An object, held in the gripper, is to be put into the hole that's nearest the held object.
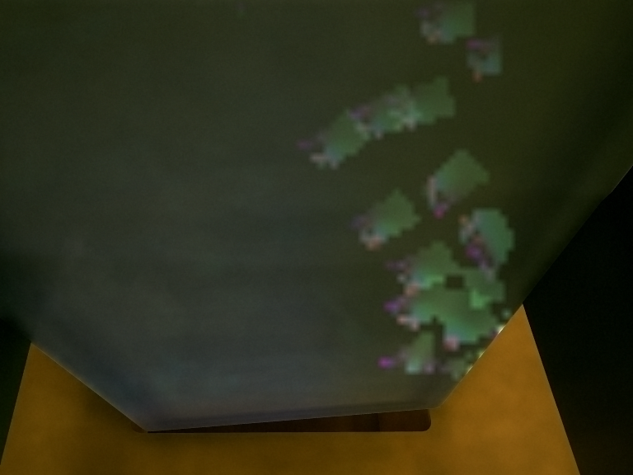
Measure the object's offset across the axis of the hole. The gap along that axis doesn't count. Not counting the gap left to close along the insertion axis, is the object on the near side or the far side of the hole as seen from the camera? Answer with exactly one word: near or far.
near

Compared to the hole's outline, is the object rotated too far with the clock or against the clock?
against

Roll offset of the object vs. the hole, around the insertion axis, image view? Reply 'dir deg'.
ccw 2

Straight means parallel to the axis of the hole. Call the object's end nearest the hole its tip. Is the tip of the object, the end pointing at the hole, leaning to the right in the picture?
Yes

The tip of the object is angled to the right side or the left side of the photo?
It is angled to the right side.

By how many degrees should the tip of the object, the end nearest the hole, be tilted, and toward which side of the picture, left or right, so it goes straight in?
5° to the left

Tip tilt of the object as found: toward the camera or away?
As found, the tip is tilted 16° away from the camera.

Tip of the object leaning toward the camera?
No
